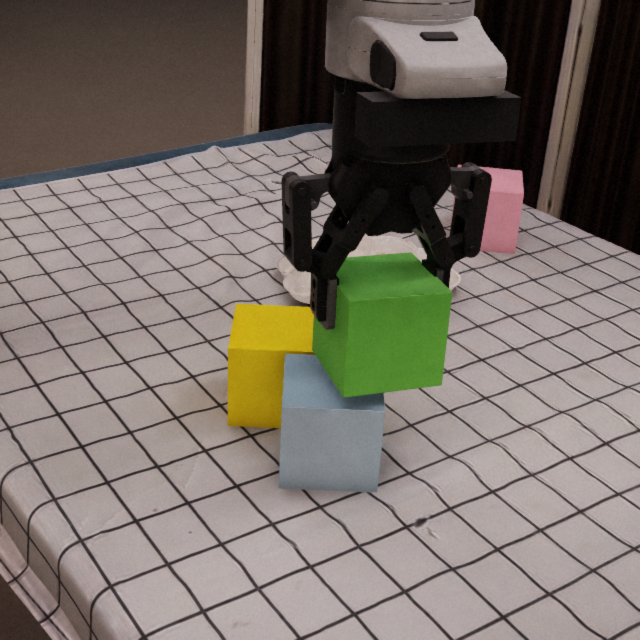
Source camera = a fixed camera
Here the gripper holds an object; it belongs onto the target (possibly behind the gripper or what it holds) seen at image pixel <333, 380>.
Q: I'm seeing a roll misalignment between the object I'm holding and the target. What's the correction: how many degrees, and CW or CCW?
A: 18° CW

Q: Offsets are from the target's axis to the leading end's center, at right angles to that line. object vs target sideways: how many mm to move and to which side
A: 28.5 mm, left

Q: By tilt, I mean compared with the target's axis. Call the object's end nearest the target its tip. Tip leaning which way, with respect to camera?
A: Toward the camera.

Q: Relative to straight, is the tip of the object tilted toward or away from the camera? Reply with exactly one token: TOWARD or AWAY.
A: TOWARD

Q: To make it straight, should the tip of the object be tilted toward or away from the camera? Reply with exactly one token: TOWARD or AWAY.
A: AWAY

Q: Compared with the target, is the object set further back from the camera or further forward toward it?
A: Further back

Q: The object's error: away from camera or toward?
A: Away from the camera.

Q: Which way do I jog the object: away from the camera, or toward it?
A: toward
